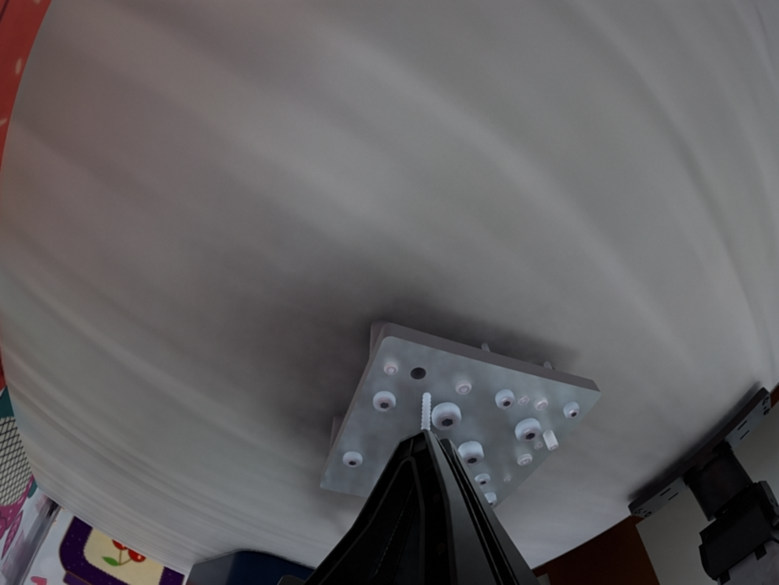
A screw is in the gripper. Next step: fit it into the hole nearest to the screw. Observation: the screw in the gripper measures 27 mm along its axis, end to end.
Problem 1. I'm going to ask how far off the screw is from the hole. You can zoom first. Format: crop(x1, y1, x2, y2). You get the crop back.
crop(380, 350, 480, 450)
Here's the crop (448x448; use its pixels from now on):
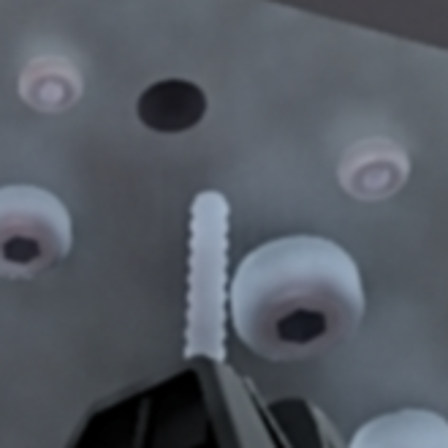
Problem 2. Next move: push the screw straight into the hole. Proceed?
No. Swing the screw's back end 7.5° right and 4.4° towards the camera, pivoting on its leading end. Shift the screw 2.2 mm left and 7.2 mm towards the camera. Then push it straight in.
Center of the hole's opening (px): [171, 106]
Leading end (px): [210, 201]
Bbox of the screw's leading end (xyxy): [191, 189, 228, 213]
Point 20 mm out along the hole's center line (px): [192, 272]
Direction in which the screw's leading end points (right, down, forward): [0.10, -0.55, 0.83]
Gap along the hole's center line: 5.2 mm
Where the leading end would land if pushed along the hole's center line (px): [204, 161]
